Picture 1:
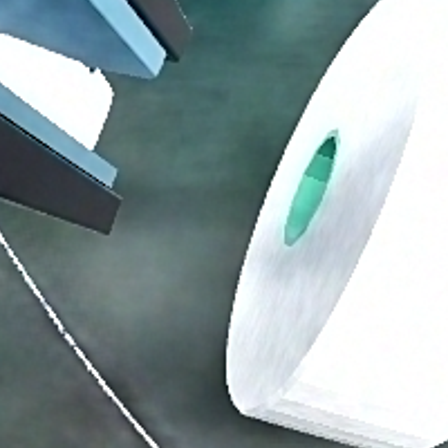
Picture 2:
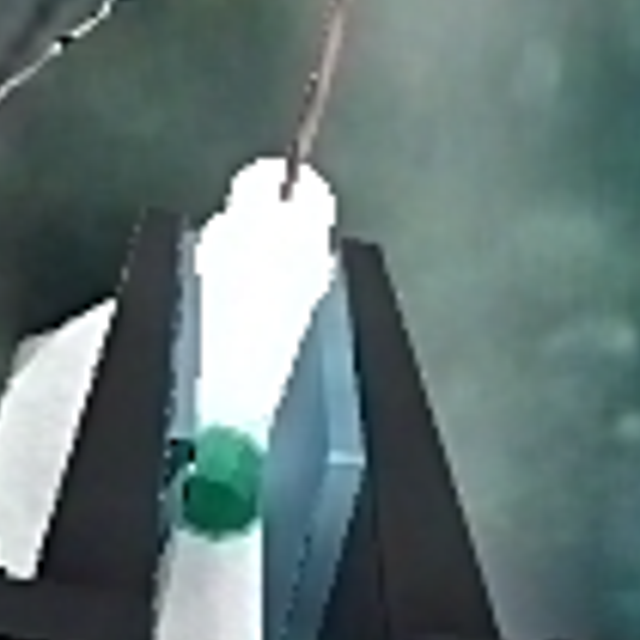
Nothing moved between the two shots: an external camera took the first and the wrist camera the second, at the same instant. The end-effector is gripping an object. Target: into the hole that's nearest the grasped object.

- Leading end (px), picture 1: (98, 124)
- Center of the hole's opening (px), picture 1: (310, 186)
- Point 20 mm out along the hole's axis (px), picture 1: (161, 125)
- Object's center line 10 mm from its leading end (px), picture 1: (22, 96)
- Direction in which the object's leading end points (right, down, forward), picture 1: [0.88, 0.33, 0.35]
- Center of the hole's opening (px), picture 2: (217, 481)
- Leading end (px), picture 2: (227, 384)
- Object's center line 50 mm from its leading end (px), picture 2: (314, 93)
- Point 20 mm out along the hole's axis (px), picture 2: (244, 408)
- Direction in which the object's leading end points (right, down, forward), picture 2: [-0.10, 0.55, 0.83]
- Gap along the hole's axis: 26.9 mm
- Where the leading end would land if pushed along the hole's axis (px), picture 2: (192, 486)
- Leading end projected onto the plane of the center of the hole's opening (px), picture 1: (305, 207)

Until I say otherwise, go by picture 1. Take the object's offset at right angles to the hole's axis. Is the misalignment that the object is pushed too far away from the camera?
No

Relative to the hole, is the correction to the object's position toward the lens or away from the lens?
Away from the lens

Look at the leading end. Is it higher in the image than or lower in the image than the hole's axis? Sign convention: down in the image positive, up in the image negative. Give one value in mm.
2.6

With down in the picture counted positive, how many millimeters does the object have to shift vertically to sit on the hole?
-2.6 mm
